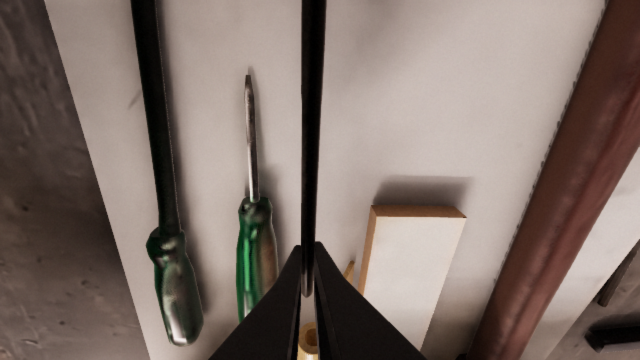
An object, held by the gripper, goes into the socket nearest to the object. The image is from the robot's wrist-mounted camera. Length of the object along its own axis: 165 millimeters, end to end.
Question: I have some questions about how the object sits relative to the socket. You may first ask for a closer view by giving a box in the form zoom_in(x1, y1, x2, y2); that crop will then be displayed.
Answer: zoom_in(230, 230, 360, 360)
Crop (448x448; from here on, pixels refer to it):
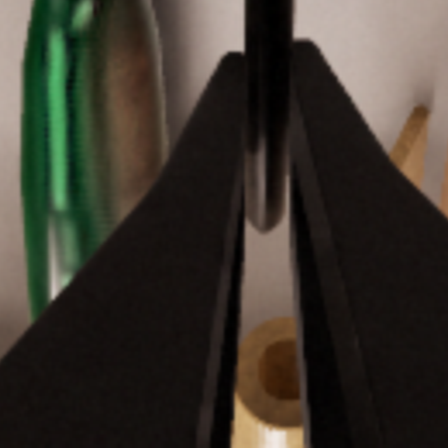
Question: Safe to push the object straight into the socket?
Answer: No. Swing the object's back end 6.3° further from the camera, pivoting on its leading end. Shift the object 4.3 mm to the right and 6.8 mm nearer to the camera. Then slide it straight in.
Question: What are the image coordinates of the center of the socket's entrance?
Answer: [288, 368]
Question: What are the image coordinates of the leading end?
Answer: [264, 229]
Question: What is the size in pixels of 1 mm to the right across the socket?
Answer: 6.4
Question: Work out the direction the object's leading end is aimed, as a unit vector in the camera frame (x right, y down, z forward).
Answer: [-0.04, 0.87, 0.48]
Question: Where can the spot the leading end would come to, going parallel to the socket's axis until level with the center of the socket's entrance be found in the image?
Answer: [262, 327]
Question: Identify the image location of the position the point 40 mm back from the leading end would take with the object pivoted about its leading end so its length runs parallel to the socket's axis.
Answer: [268, 13]
